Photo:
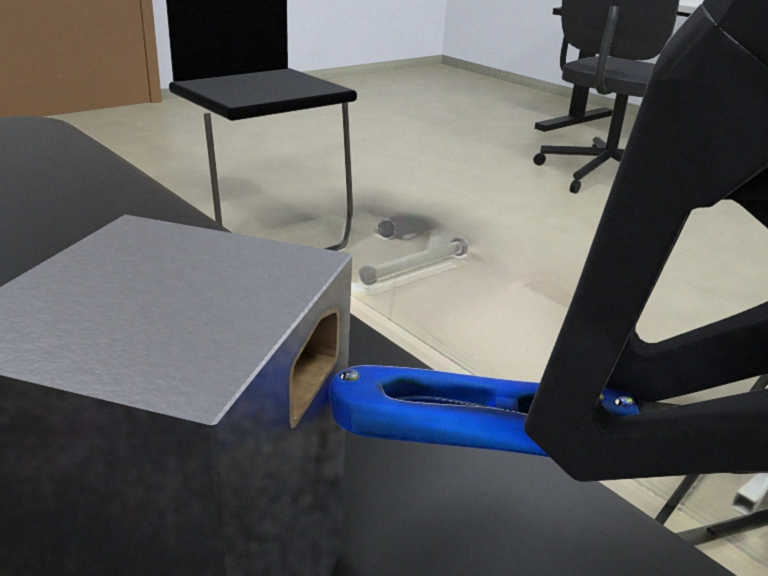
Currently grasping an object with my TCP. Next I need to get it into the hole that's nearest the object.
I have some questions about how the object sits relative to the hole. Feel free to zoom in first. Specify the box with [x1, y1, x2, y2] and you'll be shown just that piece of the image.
[240, 240, 550, 550]
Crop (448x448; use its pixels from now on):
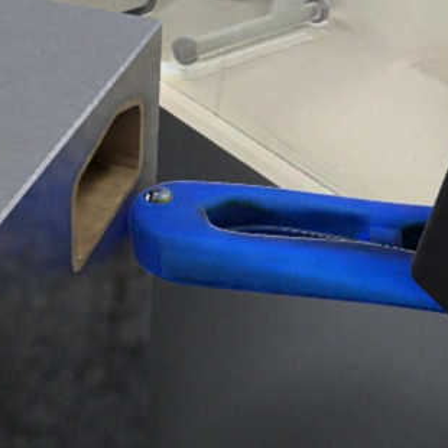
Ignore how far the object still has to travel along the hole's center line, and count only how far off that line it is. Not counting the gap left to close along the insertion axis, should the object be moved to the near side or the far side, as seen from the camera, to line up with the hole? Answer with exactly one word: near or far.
near
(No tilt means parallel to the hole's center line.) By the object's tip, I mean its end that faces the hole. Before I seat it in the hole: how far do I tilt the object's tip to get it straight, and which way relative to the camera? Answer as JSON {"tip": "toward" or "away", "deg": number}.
{"tip": "toward", "deg": 4}
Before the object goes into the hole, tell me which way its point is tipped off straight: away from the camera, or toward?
Away
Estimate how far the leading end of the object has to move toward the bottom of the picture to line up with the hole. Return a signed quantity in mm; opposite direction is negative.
-7
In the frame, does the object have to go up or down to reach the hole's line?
It has to go up in the frame.
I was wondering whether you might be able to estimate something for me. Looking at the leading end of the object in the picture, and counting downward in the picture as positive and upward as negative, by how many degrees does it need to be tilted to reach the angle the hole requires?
-6°
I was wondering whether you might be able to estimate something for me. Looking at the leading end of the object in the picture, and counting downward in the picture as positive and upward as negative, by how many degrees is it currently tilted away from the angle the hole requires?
+6°
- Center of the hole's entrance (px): (110, 170)
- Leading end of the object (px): (132, 222)
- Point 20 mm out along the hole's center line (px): (251, 200)
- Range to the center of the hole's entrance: 14.5 cm
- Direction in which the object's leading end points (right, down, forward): [-0.96, -0.06, 0.27]
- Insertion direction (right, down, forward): [-0.96, -0.17, 0.22]
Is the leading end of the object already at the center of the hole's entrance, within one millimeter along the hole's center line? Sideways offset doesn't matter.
Yes
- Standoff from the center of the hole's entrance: 1 mm
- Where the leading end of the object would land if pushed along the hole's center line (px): (127, 221)
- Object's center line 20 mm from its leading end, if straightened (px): (262, 251)
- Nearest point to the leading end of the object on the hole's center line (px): (116, 171)
